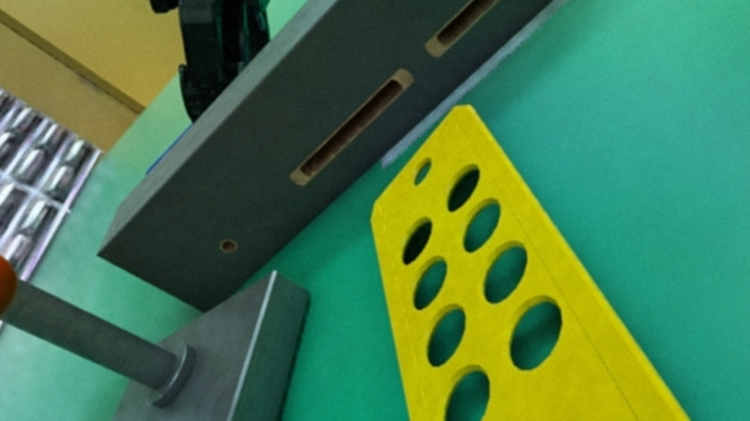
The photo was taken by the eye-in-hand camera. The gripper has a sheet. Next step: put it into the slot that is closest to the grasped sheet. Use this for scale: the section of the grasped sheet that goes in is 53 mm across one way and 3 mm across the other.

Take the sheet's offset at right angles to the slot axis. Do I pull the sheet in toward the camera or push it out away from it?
Push it out away from the camera, 8.2 mm.
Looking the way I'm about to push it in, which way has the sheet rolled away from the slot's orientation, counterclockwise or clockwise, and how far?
Counterclockwise, 5.5°.
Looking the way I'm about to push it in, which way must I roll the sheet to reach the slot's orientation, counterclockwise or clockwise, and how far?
Clockwise, 5.5°.
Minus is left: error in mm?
23.3 mm
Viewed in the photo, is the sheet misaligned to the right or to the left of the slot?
Right
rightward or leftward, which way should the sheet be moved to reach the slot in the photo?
leftward
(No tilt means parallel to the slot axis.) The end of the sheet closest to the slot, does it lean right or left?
It leans left.
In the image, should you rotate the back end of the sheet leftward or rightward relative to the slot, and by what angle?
Leftward, 3.4°
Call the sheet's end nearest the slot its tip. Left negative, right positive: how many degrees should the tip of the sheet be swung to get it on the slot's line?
3.4°
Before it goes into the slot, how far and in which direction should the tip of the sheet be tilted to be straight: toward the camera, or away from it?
6.8° toward the camera
